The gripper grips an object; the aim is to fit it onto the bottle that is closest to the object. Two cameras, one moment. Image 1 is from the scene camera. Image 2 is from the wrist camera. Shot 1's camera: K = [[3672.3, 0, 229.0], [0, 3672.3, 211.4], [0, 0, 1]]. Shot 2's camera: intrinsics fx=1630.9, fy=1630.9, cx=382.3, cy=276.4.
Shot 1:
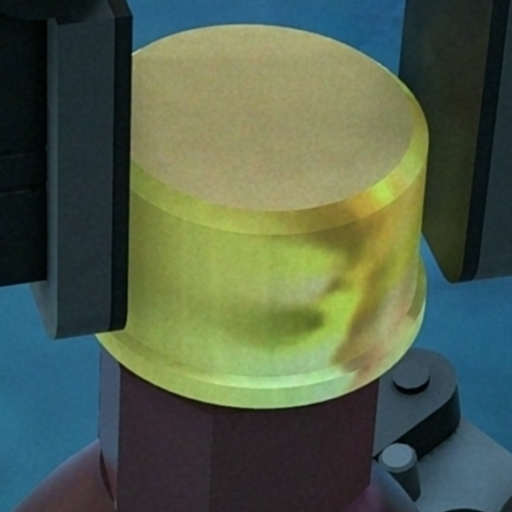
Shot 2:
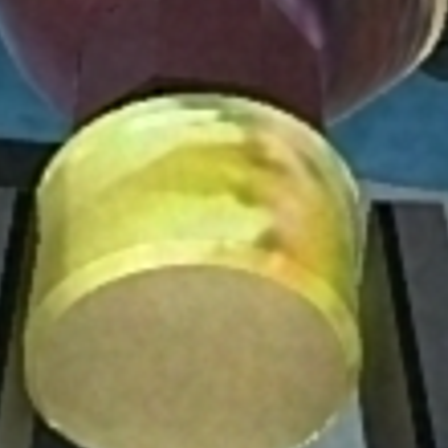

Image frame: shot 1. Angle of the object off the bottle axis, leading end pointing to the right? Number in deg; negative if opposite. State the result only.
-1
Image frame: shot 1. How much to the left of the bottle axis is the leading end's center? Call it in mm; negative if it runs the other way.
-1
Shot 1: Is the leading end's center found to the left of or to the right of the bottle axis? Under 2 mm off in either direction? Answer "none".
none
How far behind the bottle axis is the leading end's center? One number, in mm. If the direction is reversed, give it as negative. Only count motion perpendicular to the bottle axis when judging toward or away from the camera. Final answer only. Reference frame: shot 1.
-1
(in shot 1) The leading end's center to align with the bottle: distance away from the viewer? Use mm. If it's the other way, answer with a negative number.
1
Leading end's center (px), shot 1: (252, 296)
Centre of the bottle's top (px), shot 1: (242, 320)
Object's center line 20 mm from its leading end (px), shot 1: (264, 135)
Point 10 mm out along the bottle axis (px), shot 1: (246, 242)
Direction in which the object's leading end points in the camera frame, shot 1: [-0.05, 0.76, 0.64]
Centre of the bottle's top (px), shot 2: (196, 184)
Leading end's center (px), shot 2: (199, 222)
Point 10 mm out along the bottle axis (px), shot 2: (194, 245)
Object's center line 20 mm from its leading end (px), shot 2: (198, 357)
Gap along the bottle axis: 4 mm
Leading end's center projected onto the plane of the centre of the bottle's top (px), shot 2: (200, 196)
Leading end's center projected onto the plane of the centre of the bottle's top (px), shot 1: (251, 330)
